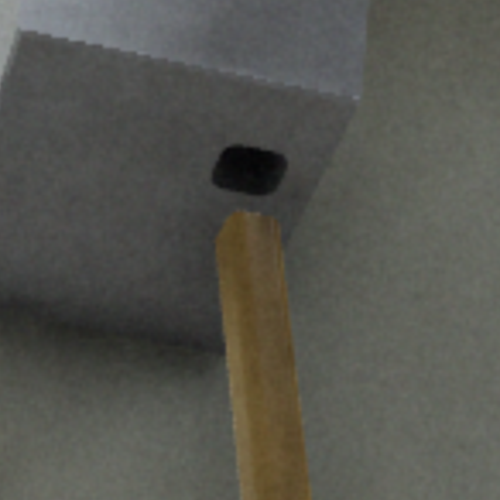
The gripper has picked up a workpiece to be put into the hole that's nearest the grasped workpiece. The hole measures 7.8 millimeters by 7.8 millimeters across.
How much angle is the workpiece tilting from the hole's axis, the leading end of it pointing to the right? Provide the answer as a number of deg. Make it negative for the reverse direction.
-9

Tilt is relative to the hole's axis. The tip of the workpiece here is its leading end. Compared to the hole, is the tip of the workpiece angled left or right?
Left.

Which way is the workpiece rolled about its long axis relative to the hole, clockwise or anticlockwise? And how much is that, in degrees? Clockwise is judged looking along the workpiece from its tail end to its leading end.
clockwise, 5 degrees

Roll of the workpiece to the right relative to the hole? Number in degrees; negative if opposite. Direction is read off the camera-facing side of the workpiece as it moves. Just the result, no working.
5

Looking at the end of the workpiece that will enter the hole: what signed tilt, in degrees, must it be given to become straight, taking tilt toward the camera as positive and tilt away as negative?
4°
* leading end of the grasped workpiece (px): (246, 228)
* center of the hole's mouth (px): (249, 170)
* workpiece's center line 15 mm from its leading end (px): (257, 331)
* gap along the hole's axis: 8.5 mm
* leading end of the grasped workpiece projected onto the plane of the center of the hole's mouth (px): (252, 167)
